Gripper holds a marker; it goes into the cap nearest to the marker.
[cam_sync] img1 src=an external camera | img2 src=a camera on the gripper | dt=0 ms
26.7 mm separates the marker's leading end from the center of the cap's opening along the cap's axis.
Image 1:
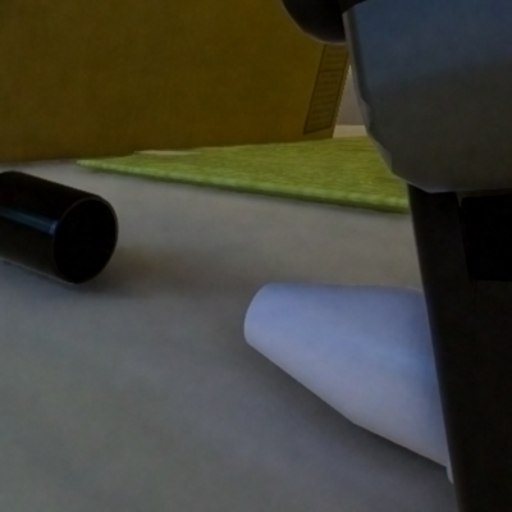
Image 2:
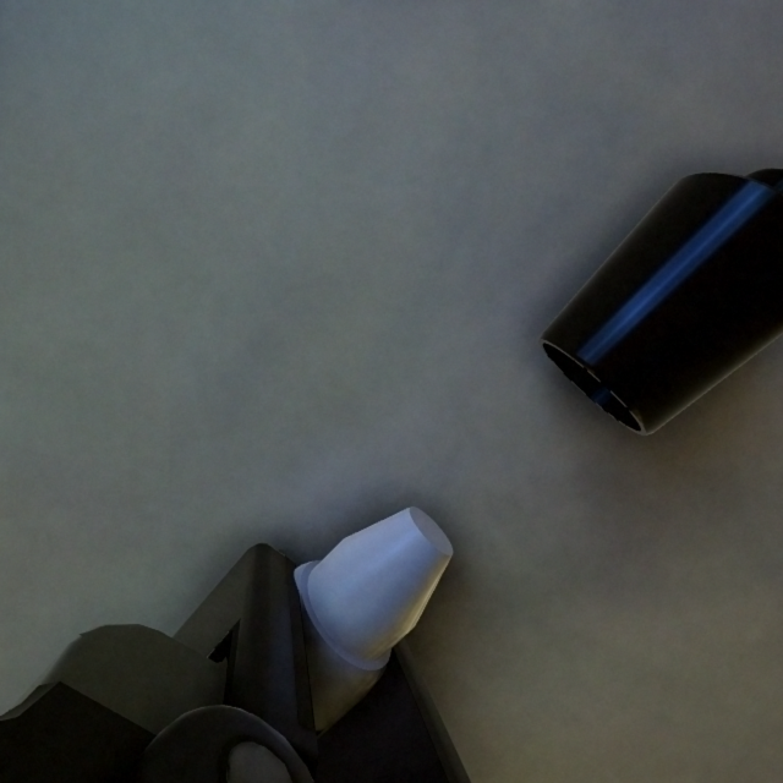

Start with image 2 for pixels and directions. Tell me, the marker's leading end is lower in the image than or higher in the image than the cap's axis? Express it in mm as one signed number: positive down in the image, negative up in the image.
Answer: -0.4
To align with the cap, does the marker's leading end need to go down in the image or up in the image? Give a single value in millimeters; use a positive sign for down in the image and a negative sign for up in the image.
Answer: 0.4
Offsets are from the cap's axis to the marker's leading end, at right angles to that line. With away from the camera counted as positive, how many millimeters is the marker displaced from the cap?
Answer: 2.0 mm
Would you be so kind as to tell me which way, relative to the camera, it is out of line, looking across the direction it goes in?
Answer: Away from the camera
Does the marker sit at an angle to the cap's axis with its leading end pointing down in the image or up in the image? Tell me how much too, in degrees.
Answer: Up, 1°
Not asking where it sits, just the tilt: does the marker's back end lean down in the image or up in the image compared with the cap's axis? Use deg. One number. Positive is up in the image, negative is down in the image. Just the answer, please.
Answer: -1
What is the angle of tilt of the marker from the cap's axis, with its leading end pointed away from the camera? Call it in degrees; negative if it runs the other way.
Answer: 1
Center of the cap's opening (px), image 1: (85, 240)
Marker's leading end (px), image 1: (264, 314)
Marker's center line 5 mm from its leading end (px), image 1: (318, 333)
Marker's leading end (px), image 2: (431, 530)
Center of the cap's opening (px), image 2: (589, 386)
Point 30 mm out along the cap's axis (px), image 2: (411, 552)
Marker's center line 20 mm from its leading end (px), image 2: (329, 627)
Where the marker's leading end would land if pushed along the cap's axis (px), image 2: (585, 385)
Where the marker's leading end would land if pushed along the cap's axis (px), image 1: (87, 250)
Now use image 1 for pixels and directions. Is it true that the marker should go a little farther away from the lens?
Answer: No
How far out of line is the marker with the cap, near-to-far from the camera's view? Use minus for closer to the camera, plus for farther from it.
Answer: +1.4 mm
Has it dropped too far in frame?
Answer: Yes
